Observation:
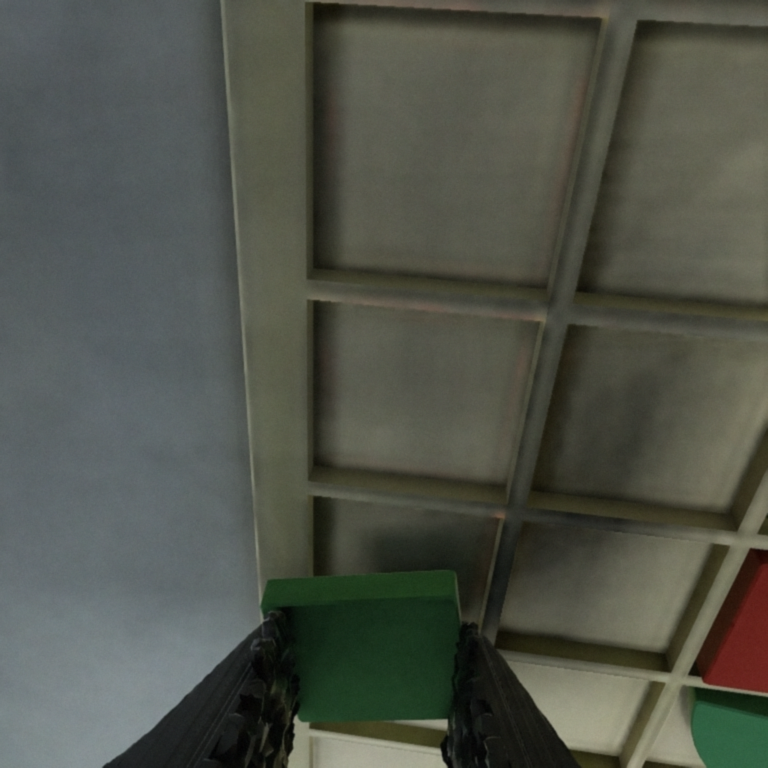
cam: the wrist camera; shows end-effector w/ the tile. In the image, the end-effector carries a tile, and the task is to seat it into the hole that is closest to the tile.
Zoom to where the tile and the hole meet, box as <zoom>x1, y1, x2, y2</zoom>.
<zoom>180, 338, 610, 768</zoom>
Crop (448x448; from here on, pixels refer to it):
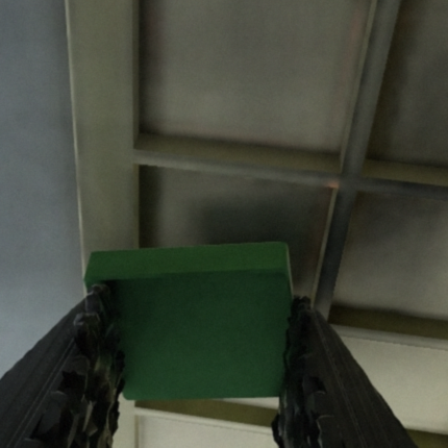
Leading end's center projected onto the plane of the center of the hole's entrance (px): [208, 270]
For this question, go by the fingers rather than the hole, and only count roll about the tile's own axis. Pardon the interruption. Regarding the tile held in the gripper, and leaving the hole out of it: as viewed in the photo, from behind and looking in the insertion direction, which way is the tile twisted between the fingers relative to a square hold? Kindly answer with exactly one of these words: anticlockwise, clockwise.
anticlockwise
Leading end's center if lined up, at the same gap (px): [221, 287]
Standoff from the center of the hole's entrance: 7.0 mm
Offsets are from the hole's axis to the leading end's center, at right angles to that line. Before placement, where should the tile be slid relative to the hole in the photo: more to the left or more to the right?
It should be slid more to the right.
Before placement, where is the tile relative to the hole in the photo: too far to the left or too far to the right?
It's too far to the left.
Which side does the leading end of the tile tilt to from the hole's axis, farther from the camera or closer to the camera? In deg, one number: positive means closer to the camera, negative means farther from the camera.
-0.7
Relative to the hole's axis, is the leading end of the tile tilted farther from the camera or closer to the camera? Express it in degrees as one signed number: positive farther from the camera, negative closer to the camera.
+0.7
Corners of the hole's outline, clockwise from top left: [131, 161], [338, 187], [311, 322], [133, 297]
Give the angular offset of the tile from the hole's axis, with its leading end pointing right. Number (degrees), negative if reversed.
-3.4
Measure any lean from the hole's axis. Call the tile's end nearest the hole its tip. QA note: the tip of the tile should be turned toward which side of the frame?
Right
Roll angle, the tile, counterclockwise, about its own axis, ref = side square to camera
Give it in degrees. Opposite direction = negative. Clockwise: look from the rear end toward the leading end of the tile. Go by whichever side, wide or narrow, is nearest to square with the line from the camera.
+12.1
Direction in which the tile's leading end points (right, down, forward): [0.07, -0.51, 0.86]
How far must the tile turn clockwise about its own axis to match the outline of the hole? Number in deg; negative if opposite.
+11.1
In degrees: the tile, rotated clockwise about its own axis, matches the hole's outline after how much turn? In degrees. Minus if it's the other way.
+11.1
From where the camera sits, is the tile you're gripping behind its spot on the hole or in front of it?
Behind
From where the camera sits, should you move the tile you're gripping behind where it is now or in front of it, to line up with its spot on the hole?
In front
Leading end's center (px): [201, 311]
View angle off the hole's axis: 47.8°
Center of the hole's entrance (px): [227, 247]
